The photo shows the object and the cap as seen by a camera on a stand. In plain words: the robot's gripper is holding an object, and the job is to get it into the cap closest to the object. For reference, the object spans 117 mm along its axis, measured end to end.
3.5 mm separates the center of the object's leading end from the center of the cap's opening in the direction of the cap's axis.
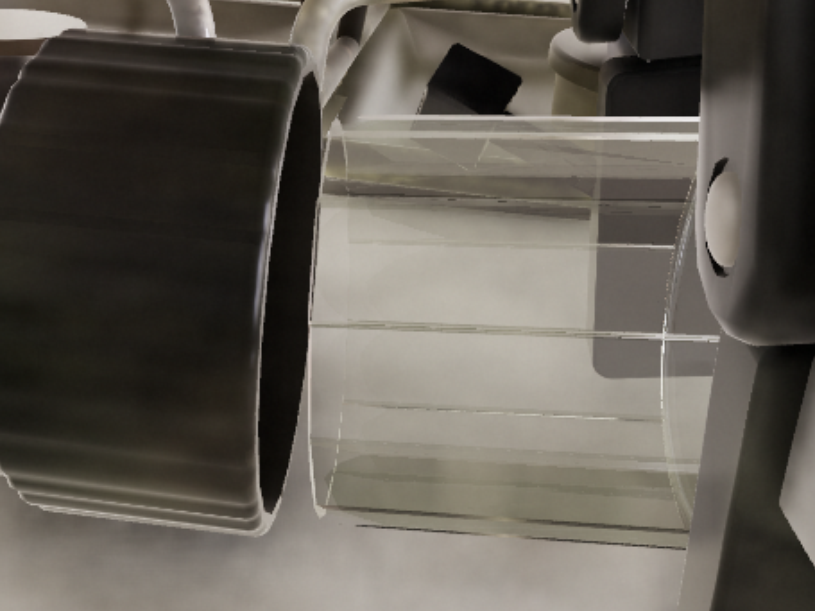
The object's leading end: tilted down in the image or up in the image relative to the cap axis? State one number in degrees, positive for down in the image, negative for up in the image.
3.4

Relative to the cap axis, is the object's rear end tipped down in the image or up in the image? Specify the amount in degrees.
3.4° up

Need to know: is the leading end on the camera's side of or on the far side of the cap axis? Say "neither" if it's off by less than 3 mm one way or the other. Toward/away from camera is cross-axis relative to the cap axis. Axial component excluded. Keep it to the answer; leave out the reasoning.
neither

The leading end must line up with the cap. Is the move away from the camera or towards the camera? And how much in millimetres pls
1.5 mm towards

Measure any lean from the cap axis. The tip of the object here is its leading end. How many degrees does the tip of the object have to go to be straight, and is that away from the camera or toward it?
1.9°, toward the camera

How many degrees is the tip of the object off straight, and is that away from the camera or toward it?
1.9°, away from the camera
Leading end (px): (331, 321)
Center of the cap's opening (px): (294, 297)
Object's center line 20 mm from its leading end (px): (553, 330)
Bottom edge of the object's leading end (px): (322, 517)
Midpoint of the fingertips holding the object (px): (726, 518)
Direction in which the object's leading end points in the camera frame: [-0.99, -0.05, 0.13]
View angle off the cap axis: 84.2°
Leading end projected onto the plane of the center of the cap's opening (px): (293, 317)
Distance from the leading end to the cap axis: 2.4 mm
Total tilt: 3.9°
